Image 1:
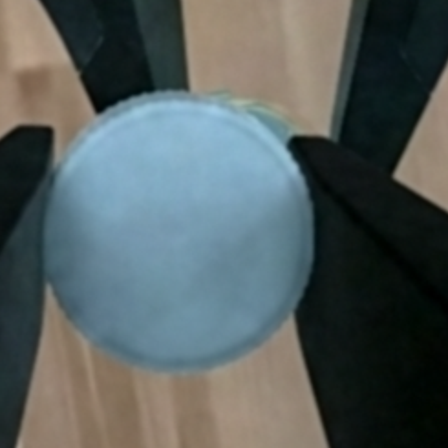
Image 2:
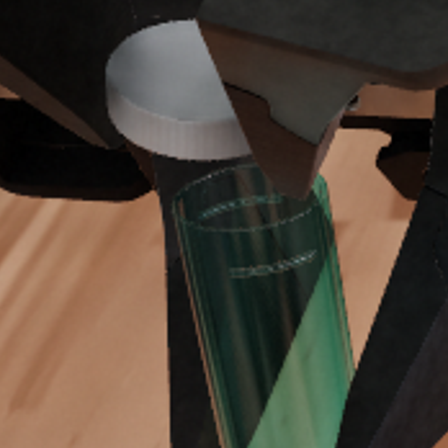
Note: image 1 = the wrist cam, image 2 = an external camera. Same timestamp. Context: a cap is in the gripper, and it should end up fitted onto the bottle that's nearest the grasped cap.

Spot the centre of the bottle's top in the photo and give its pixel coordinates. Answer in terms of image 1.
(229, 198)
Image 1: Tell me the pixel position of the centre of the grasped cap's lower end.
(174, 220)
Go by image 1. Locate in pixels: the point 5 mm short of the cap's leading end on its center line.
(178, 233)
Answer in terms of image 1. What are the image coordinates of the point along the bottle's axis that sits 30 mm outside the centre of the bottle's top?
(199, 229)
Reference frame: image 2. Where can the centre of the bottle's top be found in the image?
(249, 194)
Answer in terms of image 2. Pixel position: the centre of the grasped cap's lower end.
(202, 107)
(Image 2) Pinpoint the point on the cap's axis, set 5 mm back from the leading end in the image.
(202, 77)
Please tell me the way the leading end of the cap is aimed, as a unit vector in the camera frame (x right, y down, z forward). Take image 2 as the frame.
[-0.13, 0.74, 0.65]
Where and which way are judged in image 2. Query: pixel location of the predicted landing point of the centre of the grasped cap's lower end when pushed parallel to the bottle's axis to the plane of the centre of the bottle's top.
(218, 196)
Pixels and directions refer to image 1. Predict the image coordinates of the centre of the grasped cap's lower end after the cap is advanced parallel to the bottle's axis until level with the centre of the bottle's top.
(191, 206)
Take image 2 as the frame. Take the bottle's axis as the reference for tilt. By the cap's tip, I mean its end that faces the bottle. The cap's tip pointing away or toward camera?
away
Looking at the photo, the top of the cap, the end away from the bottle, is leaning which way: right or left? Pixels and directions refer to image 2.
right
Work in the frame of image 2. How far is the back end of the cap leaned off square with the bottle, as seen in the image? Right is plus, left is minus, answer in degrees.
7°
